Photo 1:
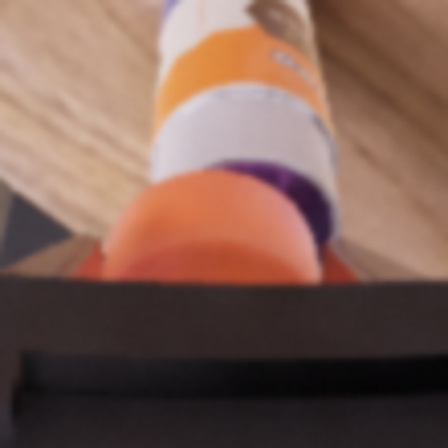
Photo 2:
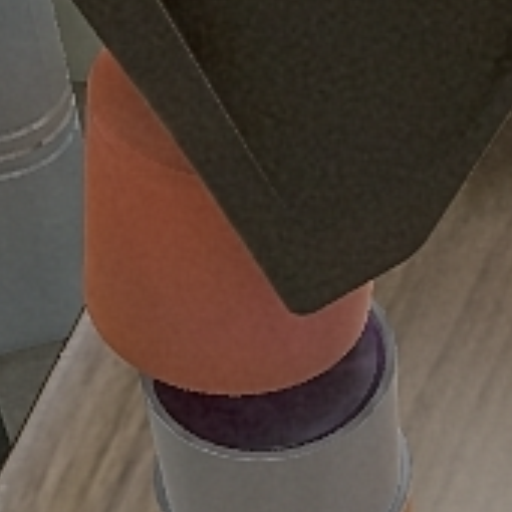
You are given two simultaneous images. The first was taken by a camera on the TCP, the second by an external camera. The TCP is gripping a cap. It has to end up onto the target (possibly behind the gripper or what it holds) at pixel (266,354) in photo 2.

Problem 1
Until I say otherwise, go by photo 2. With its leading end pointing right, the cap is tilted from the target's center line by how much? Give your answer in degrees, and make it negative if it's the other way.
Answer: -9

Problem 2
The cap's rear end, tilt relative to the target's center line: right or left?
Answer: right

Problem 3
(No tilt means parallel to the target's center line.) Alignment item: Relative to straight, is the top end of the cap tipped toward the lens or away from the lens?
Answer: The top end is tipped 3° away from the lens.

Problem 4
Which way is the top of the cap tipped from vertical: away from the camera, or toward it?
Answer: away

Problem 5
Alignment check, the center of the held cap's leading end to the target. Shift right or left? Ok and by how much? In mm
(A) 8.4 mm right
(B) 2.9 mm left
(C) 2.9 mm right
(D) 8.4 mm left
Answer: C

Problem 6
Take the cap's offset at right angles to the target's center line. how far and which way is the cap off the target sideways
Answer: 2.9 mm left

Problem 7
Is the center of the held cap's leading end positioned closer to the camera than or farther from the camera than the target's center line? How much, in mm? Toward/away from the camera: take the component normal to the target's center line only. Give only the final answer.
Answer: 4.4 mm farther

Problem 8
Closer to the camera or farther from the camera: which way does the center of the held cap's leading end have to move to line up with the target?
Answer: closer

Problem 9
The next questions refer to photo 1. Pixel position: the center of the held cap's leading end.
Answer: (210, 264)

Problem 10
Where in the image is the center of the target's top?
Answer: (248, 234)

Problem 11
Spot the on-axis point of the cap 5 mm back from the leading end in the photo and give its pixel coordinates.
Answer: (210, 279)

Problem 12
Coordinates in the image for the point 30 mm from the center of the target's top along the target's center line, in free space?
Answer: (257, 368)

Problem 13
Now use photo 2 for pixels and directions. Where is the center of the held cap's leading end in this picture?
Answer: (226, 289)

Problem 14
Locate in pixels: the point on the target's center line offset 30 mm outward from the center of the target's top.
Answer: (235, 121)

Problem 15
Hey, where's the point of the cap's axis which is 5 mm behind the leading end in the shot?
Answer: (229, 251)

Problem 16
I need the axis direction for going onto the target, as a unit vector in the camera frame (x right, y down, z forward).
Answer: [0.15, 0.65, 0.74]

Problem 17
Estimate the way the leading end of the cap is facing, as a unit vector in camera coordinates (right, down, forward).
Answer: [-0.01, 0.71, 0.71]

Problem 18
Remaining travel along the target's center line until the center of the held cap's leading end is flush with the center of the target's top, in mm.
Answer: 5.0 mm

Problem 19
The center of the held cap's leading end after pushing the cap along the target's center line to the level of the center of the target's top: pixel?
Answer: (231, 323)

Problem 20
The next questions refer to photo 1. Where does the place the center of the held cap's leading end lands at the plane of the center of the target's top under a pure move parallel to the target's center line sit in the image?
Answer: (210, 244)

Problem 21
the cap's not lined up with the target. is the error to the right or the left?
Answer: to the left
